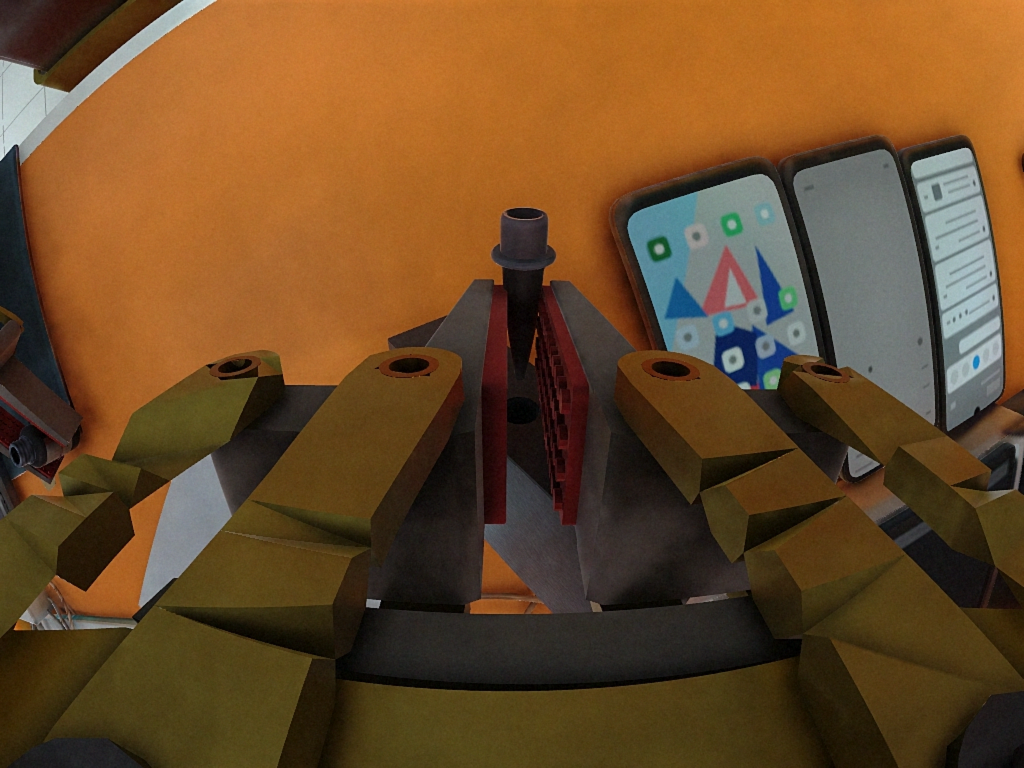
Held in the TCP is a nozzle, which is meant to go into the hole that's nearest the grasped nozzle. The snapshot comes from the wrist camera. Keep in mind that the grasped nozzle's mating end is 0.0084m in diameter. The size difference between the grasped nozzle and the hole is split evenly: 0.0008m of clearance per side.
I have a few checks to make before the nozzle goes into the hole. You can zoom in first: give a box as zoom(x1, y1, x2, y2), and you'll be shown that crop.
zoom(390, 220, 630, 460)
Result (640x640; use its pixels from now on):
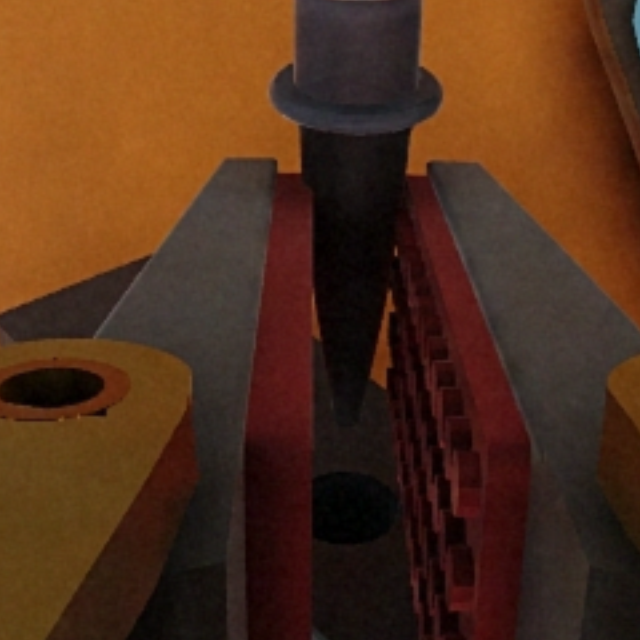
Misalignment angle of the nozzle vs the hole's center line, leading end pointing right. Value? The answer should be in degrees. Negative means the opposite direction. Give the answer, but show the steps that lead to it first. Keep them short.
Leading end at (347, 422)
30 mm back along its center line: (355, 122)
If it were straight, that would be at (354, 125)
The difference has a component of 0.7 px right
At about 12.65 px/mm, that's 0.7 / 12.65 = 0.1 mm
Its back end leans asin(0.1 / 30) = 0° that way
Answer: 0
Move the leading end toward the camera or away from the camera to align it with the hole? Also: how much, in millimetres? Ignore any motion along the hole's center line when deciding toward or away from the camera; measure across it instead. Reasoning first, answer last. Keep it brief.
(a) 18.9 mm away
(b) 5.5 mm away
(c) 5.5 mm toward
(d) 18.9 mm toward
Leading end at (347, 422), hole at (345, 507)
Gap along the axis ≈ 5.6 mm
Pushed straight in, it lands at (345, 468)
Its miss has a component of 39.0 px away from the camera
Scale that way ≈ 7.1 px/mm
Offset = 39.0 / 7.1 = 5.5 mm
Answer: c
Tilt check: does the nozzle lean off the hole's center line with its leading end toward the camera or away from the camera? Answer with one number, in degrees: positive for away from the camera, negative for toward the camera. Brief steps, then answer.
Leading end at (347, 422)
30 mm back along its center line: (355, 122)
If it were straight, that would be at (354, 125)
The difference has a component of 3.1 px away from the camera
At about 5.33 px/mm, that's 3.1 / 5.33 = 0.6 mm
Its back end leans asin(0.6 / 30) = 1° that way, so its leading end points toward the camera
Answer: -1
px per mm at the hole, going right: 10.9
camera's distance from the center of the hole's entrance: 11.7 cm
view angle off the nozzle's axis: 53°
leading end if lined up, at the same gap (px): (346, 460)
